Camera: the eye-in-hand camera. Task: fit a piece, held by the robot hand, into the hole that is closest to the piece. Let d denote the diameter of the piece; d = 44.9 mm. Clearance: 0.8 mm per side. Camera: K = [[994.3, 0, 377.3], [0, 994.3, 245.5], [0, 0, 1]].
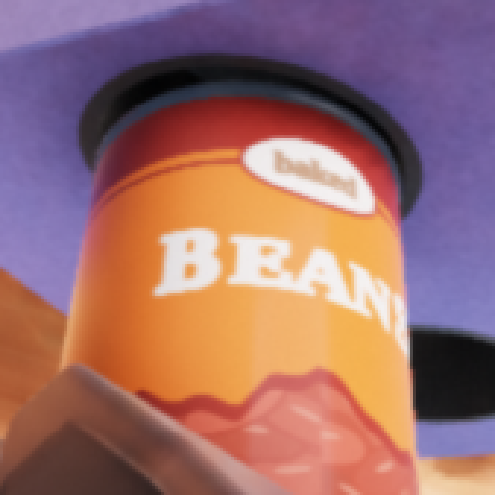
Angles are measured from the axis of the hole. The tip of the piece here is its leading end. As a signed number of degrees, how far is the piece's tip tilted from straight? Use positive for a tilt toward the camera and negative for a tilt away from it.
-8°
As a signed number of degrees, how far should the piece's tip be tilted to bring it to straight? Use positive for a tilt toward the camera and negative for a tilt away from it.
+8°
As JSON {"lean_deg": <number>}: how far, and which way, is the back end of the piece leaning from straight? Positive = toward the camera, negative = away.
{"lean_deg": 8}
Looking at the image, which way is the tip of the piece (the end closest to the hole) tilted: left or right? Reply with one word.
left
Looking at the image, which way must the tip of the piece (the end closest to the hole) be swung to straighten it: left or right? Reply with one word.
right
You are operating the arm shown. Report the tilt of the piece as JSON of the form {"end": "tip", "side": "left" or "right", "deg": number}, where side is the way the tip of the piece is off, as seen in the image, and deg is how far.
{"end": "tip", "side": "left", "deg": 5}
